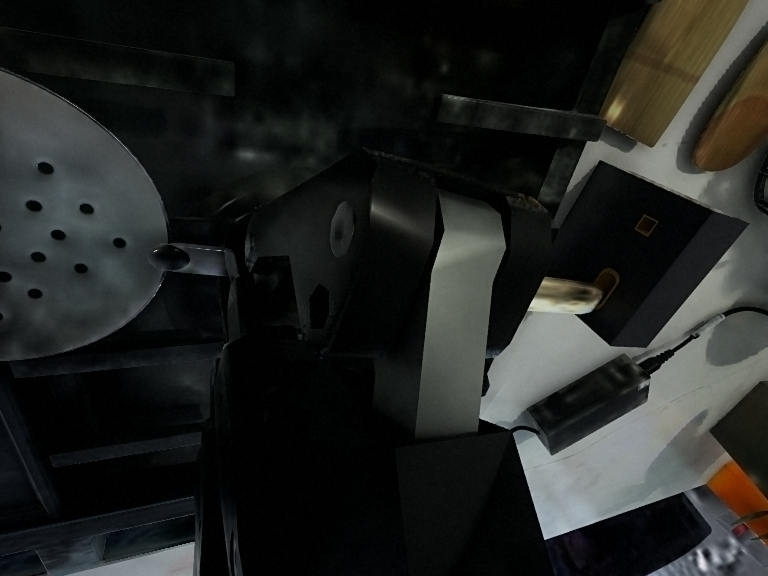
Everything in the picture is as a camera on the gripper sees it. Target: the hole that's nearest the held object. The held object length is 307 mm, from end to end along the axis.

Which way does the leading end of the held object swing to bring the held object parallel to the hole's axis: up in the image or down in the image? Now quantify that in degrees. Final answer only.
0°
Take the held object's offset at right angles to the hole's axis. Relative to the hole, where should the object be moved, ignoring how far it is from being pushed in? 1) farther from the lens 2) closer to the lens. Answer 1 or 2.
2
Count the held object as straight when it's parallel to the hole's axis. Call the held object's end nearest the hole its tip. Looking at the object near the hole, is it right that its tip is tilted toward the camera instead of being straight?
No
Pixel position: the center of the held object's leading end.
(594, 299)
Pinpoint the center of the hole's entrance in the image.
(601, 289)
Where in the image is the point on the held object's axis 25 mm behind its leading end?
(567, 296)
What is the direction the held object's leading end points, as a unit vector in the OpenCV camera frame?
[0.86, 0.08, 0.51]
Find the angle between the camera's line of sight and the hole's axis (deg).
35
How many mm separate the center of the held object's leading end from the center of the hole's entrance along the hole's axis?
1.0 mm
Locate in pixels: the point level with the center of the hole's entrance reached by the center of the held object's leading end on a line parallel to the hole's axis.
(595, 299)
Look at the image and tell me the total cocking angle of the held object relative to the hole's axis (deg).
3
